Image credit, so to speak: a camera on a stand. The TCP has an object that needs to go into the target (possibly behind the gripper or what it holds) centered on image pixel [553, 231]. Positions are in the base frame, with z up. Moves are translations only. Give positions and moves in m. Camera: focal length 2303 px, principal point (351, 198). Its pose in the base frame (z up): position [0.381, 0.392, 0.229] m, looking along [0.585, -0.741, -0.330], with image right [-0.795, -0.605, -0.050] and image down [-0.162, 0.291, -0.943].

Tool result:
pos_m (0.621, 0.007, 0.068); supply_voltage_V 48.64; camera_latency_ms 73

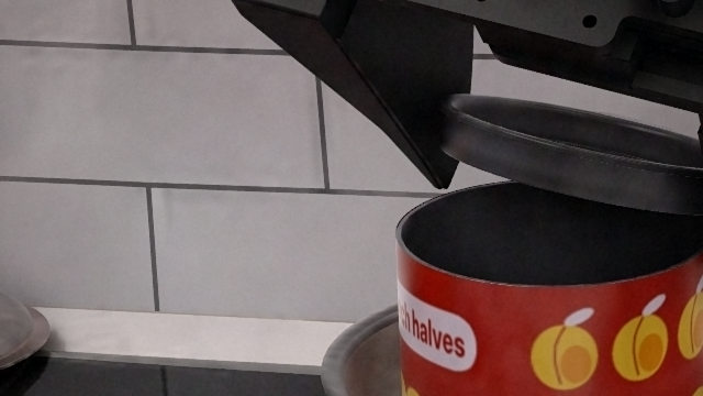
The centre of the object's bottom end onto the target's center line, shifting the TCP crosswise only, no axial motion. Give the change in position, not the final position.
(0.005, 0.006, 0.000)

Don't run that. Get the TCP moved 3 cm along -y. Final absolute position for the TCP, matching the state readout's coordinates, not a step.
(0.621, -0.023, 0.068)
